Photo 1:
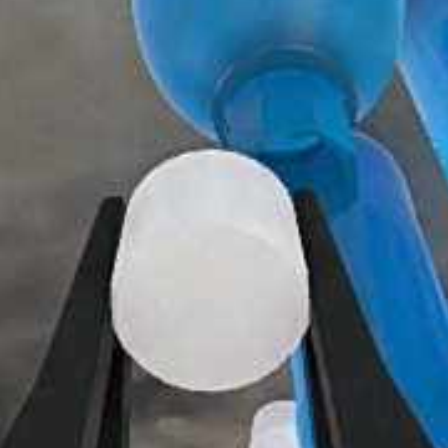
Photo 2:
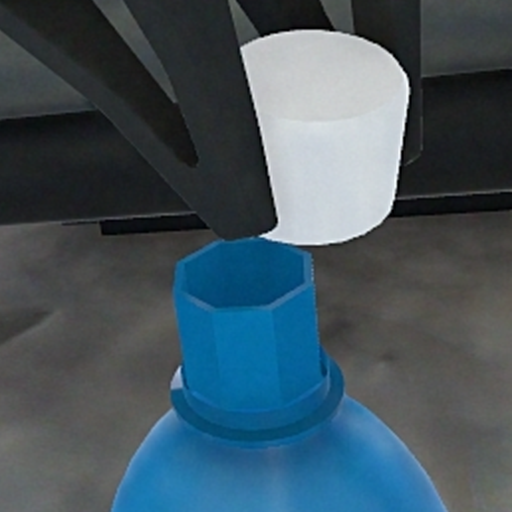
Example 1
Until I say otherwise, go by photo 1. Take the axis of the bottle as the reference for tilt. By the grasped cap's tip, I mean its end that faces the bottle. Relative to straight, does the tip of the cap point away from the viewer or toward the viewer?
away

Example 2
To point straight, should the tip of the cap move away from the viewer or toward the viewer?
toward

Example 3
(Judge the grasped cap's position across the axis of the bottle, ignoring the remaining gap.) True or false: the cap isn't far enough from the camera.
False

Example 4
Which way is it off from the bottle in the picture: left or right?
Left

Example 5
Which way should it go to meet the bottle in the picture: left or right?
Right
